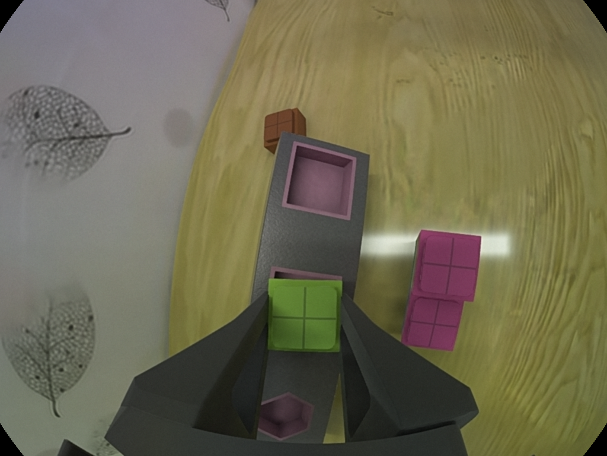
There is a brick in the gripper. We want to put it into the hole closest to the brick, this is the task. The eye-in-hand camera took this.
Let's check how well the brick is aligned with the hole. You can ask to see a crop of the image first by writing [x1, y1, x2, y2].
[230, 250, 390, 410]
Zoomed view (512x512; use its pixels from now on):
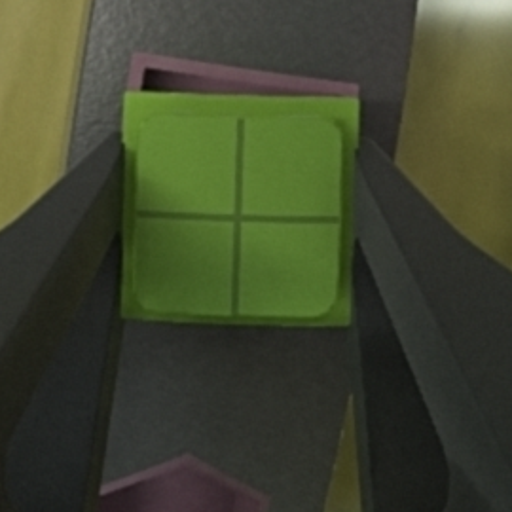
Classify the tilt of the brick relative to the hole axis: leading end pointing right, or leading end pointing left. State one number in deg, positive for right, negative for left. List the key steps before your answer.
Leading end at [239, 194]
20 mm back along its center line: [237, 213]
If it were straight, that would be at [274, 224]
The difference has a component of 35.5 px left
At about 7.29 px/mm, that's 35.5 / 7.29 = 4.9 mm
Its tail end leans asin(4.9 / 20) = 14° that way, so its leading end points right
Answer: +14
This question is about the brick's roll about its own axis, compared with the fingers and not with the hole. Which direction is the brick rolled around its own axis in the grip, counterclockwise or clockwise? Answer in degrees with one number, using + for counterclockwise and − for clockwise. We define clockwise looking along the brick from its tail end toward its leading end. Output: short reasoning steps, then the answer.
Across its leading end, its midline runs from [139, 190] to [340, 196]
Square in the fingers, that would run from [139, 190] to [340, 195]
So it's rolled about 0°
Answer: 0
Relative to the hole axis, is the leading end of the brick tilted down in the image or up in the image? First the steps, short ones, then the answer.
Leading end at [239, 194]
20 mm back along its center line: [237, 213]
If it were straight, that would be at [274, 224]
The difference has a component of 12.5 px up in the image
At about 7.13 px/mm, that's 12.5 / 7.13 = 1.8 mm
Its tail end leans asin(1.8 / 20) = 5° that way, so its leading end points down in the image
Answer: Down
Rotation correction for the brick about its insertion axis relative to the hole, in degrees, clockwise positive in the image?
+7
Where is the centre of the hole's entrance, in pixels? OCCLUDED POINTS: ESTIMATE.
[232, 185]
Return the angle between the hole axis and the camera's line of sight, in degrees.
17°
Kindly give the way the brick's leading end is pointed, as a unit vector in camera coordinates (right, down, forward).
[0.02, 0.20, 0.98]
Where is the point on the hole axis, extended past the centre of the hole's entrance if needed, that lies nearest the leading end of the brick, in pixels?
[242, 193]
